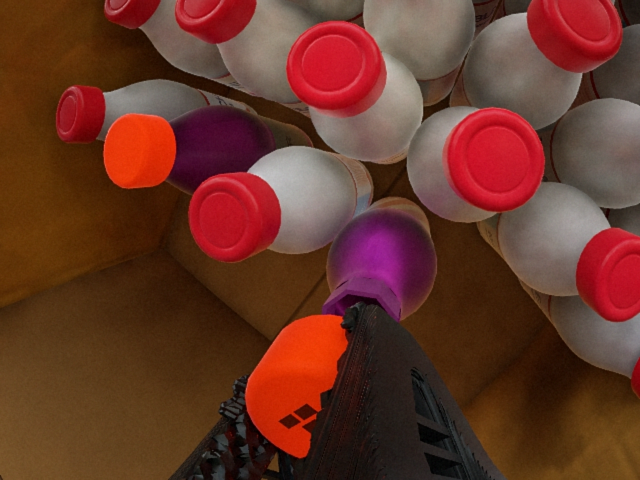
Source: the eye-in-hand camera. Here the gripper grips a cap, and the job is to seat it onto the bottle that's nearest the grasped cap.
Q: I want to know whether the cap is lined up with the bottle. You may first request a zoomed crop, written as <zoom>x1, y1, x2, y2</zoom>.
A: <zoom>200, 230, 440, 470</zoom>
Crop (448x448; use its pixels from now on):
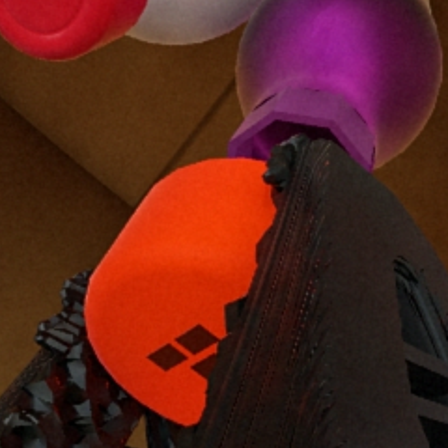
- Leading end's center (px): (252, 267)
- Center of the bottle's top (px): (295, 180)
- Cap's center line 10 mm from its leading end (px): (228, 326)
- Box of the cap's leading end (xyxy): [133, 158, 382, 352]
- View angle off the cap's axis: 43°
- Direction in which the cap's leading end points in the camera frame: [0.28, -0.29, 0.91]
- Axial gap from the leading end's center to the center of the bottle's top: 29.4 mm
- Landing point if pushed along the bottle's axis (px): (297, 163)
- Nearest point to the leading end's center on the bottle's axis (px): (249, 288)
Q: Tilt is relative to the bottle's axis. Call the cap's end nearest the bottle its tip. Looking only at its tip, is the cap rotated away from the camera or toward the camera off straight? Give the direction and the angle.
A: Toward the camera, 5°
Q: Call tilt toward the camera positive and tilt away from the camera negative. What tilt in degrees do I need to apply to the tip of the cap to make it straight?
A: -5°
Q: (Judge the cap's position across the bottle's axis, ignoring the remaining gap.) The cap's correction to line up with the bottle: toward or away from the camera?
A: Away
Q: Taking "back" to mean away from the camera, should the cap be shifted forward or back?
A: back
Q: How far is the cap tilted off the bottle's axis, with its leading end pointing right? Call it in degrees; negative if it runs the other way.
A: -2
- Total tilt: 5°
